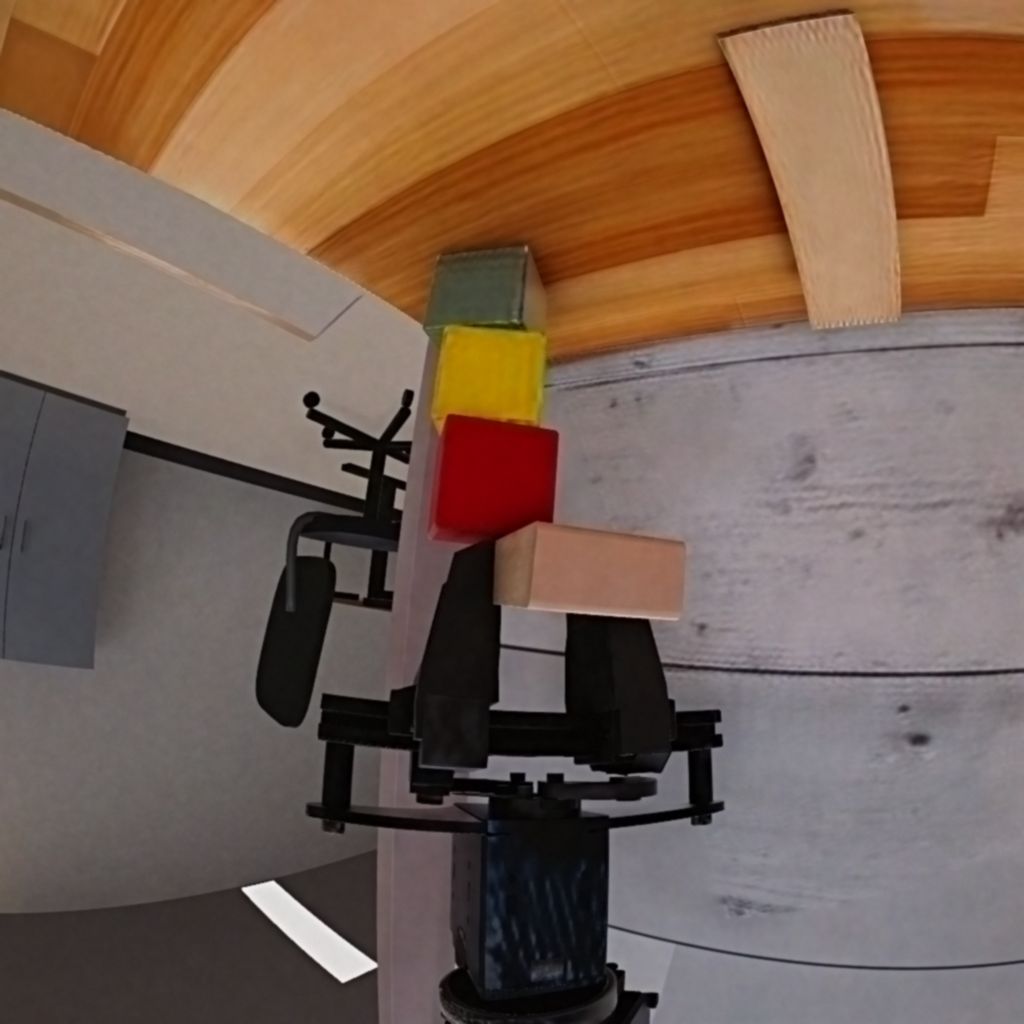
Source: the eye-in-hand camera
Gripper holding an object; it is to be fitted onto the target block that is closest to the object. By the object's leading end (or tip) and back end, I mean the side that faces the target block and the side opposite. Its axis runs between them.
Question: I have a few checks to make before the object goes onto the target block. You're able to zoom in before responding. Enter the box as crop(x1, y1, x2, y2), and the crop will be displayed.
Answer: crop(380, 330, 810, 760)
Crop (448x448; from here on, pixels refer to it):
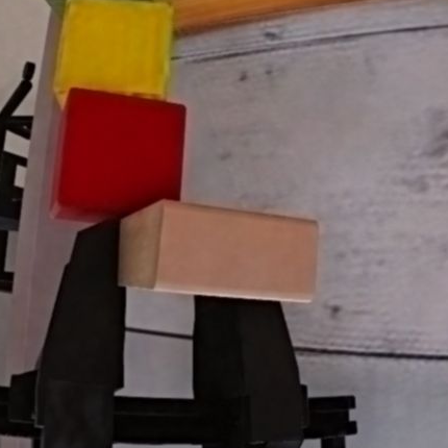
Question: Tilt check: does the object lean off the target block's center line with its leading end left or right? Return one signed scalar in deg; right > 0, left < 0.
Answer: 1
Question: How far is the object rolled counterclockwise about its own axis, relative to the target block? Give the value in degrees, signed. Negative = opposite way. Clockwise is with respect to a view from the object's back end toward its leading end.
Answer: 0
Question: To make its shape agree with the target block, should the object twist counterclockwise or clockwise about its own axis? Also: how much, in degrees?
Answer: 0°
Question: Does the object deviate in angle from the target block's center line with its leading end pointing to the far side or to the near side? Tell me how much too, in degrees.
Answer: 0°
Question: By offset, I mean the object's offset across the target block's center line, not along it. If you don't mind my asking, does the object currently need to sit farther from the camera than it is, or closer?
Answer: farther
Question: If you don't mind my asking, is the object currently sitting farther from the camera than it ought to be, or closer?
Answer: closer
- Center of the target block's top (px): (108, 219)
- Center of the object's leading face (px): (169, 230)
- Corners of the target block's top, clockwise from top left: (55, 204), (180, 219), (150, 229), (48, 218)
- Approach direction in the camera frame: [0.09, -0.98, 0.18]
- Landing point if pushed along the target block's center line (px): (169, 221)
